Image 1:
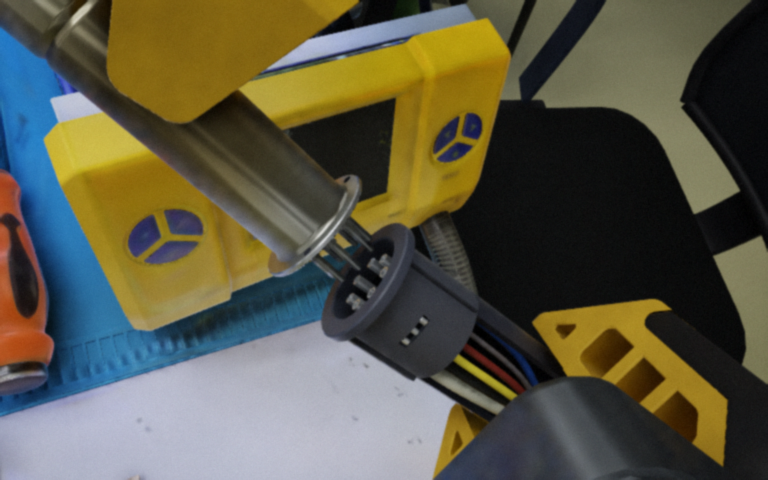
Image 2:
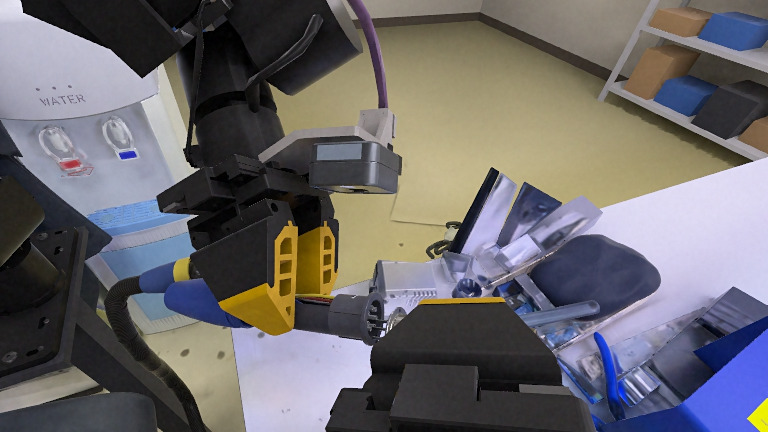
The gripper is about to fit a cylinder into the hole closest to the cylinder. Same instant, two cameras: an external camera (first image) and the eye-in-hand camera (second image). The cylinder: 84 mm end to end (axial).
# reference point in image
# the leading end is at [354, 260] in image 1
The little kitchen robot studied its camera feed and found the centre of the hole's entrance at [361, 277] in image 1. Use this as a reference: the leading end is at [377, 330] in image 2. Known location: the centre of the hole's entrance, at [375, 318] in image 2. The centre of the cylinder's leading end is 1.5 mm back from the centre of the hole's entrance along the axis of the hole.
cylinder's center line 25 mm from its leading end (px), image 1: [274, 189]
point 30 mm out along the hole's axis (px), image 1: [248, 199]
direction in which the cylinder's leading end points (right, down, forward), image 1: [0.67, 0.63, 0.40]
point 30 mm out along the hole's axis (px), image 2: [425, 324]
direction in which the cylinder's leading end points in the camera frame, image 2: [-0.88, 0.05, 0.47]
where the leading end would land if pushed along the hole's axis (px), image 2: [374, 330]
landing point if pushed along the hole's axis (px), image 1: [359, 263]
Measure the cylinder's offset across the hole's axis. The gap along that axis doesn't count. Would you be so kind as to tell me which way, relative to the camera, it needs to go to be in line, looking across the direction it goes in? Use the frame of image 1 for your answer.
Toward the camera
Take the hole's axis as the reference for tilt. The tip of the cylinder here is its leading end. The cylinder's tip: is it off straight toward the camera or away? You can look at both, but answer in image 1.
Away, by 4°.
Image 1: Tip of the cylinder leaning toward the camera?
No
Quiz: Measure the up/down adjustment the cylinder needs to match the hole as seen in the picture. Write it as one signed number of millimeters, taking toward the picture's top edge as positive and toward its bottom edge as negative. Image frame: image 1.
-2 mm
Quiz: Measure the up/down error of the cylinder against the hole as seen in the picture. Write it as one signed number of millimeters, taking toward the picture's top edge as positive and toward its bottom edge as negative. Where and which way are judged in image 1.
+2 mm
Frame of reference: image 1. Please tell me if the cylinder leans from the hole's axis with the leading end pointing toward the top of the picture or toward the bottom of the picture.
down
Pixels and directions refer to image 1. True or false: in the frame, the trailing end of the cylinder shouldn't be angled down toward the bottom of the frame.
False
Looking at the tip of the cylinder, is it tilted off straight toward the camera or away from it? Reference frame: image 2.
Away
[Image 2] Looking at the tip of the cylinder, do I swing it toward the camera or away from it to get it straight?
Toward
